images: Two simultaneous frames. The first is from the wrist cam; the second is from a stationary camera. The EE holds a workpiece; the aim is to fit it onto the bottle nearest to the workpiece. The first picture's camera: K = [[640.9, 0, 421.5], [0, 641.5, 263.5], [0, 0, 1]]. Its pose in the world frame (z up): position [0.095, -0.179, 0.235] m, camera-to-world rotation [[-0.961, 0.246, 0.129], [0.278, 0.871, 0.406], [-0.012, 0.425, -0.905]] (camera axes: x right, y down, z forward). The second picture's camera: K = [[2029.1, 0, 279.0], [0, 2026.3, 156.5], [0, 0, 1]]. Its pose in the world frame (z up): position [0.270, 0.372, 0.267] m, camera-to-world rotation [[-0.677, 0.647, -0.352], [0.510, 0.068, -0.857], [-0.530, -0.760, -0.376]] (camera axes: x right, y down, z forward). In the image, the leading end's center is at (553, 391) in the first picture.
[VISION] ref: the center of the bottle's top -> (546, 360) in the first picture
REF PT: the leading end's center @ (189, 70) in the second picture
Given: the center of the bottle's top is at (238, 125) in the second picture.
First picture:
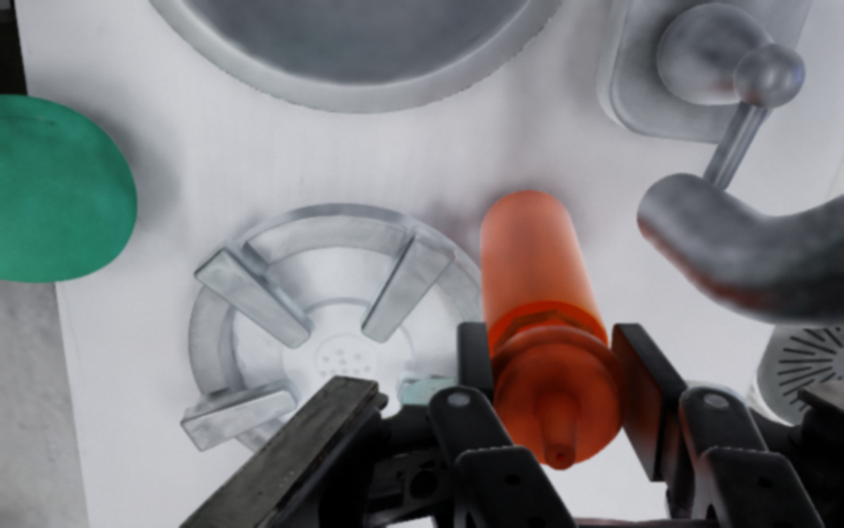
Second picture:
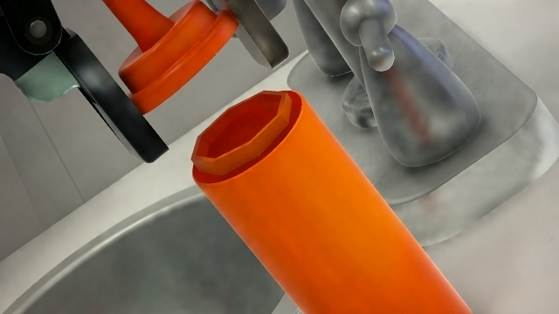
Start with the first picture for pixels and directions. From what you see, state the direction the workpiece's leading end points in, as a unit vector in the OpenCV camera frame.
[0.10, -0.23, 0.97]
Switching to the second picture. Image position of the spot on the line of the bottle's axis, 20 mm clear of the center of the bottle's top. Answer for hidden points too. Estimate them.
(195, 64)
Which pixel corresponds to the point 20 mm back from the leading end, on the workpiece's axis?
(136, 10)
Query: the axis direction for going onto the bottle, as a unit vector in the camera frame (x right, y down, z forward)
[0.53, 0.76, 0.38]
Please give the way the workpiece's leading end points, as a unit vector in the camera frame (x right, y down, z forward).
[0.65, 0.74, 0.19]
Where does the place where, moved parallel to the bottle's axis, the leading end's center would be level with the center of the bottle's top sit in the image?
(229, 126)
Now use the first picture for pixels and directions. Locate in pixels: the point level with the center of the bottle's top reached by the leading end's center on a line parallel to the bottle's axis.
(541, 350)
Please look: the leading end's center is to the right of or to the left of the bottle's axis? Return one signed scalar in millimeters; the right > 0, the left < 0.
-0.5
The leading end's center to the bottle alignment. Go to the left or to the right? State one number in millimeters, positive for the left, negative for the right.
-0.5
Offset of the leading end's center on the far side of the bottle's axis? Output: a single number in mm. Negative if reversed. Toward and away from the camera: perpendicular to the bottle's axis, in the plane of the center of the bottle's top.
-3.8
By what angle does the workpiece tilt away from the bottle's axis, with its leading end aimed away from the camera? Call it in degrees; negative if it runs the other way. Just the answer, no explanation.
12.8
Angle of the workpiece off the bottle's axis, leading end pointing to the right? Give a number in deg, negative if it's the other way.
1.0
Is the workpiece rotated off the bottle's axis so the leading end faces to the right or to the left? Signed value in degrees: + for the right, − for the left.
1.0
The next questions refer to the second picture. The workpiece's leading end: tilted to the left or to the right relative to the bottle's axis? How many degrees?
right, 6.0°
